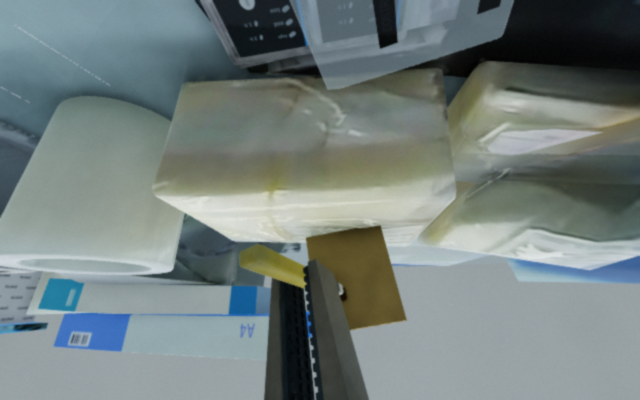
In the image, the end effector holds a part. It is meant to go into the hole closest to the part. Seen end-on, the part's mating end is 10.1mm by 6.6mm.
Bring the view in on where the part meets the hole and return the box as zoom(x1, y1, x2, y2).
zoom(290, 240, 390, 340)
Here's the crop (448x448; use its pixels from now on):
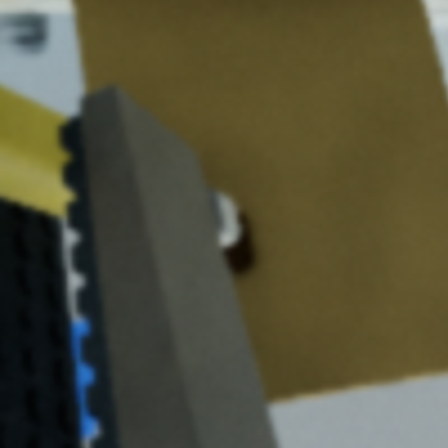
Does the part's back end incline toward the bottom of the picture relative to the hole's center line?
no
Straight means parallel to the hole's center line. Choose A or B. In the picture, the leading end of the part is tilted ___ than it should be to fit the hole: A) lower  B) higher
A
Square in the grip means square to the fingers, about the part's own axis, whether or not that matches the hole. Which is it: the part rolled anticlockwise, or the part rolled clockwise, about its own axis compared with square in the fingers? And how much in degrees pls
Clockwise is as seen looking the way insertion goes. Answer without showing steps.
2° clockwise
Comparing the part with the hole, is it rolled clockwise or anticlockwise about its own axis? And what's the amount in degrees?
5° anticlockwise
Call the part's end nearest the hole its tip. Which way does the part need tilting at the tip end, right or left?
Left
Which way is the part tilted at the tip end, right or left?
Right
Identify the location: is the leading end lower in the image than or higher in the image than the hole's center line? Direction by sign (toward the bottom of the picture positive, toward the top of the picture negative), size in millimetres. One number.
-1.5
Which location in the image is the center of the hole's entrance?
(206, 242)
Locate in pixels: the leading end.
(208, 228)
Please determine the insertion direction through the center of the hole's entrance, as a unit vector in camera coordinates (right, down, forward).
[0.12, 0.38, 0.91]
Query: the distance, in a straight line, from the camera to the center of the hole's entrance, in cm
17.4 cm
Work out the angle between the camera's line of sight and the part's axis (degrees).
24
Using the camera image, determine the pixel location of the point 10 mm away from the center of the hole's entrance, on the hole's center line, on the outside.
(202, 240)
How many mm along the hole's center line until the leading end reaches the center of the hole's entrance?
Hard to tell from nearly end-on: roughly 7 to 25 mm. A look from the side would help.
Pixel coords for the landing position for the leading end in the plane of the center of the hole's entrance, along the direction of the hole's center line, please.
(212, 231)
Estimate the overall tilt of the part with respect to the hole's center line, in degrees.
20
